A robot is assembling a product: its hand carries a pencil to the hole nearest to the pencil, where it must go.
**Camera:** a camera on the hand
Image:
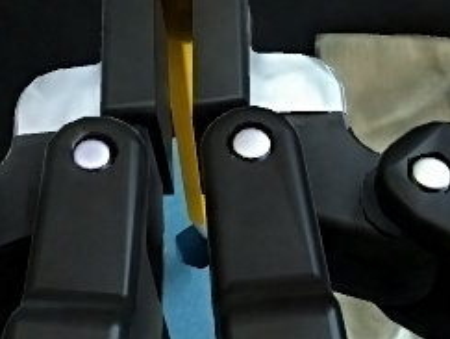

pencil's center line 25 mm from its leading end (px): (200, 183)
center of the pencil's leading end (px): (207, 239)
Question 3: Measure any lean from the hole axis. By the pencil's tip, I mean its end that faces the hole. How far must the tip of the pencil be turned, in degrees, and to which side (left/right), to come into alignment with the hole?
4 degrees, right
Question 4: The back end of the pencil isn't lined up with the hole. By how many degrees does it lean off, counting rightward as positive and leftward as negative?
+4°
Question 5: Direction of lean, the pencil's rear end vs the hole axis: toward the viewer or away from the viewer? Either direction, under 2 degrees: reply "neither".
neither
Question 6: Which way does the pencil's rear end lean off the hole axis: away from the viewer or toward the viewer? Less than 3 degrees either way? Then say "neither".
neither
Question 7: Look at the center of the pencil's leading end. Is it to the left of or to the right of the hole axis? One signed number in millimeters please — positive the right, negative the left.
+2
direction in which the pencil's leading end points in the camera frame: [0.09, 0.59, 0.81]
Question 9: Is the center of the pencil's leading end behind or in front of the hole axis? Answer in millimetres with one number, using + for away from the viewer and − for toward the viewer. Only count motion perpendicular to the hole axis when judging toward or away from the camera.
-1
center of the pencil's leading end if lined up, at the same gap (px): (197, 239)
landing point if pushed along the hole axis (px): (208, 244)
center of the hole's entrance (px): (199, 245)
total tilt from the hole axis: 4 degrees
